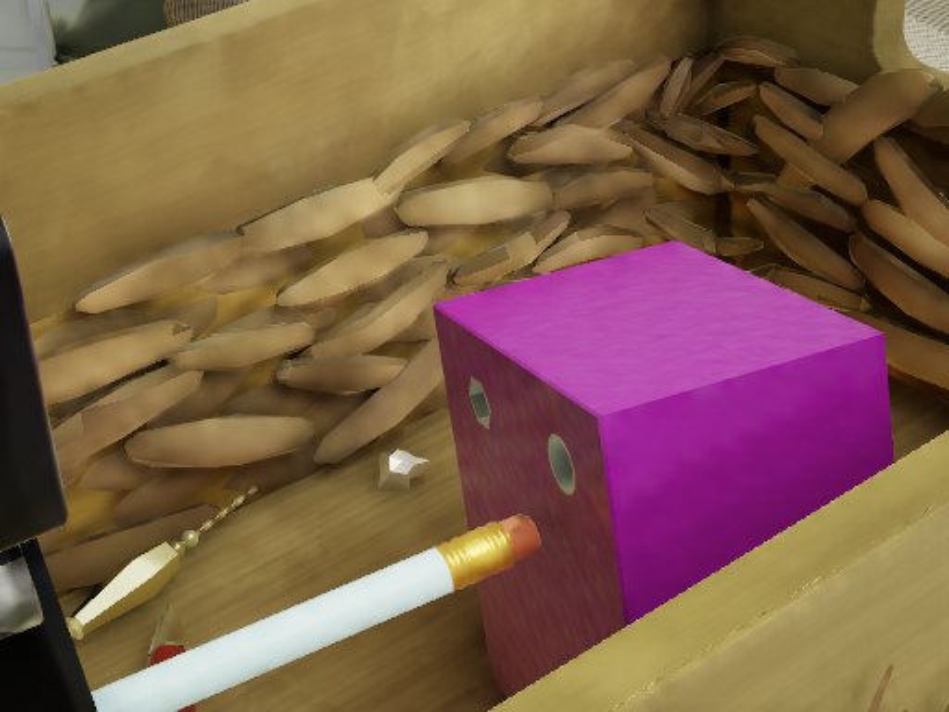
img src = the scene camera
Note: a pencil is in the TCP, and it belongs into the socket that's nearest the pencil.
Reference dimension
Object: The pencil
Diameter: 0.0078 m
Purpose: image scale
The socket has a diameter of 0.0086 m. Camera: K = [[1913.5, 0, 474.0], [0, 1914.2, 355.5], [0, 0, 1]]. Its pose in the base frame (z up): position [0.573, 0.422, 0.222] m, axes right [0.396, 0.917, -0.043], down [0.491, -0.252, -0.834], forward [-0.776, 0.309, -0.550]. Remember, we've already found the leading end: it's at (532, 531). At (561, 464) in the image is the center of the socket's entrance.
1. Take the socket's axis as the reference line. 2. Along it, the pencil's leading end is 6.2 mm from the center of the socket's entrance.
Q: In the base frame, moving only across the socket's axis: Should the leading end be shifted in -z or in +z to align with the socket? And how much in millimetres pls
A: 10 mm +z
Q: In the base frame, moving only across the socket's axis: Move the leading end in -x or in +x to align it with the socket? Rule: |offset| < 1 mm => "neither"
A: -x
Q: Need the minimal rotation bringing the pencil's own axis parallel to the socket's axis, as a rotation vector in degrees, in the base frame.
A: [-4, 0, -4]
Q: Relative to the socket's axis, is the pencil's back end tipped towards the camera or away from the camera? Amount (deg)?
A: 1° towards
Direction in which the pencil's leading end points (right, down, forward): [0.88, -0.34, 0.33]
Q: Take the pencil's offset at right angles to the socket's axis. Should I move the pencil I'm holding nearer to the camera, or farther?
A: I should move it nearer.
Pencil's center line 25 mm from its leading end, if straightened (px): (384, 577)
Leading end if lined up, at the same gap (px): (525, 475)
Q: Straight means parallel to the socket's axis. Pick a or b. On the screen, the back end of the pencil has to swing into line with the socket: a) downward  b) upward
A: b
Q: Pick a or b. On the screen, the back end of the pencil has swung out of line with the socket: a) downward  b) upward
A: a
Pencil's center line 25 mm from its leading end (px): (389, 592)
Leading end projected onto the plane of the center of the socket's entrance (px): (567, 520)
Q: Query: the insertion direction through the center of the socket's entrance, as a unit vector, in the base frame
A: [0.00, 1.00, 0.00]
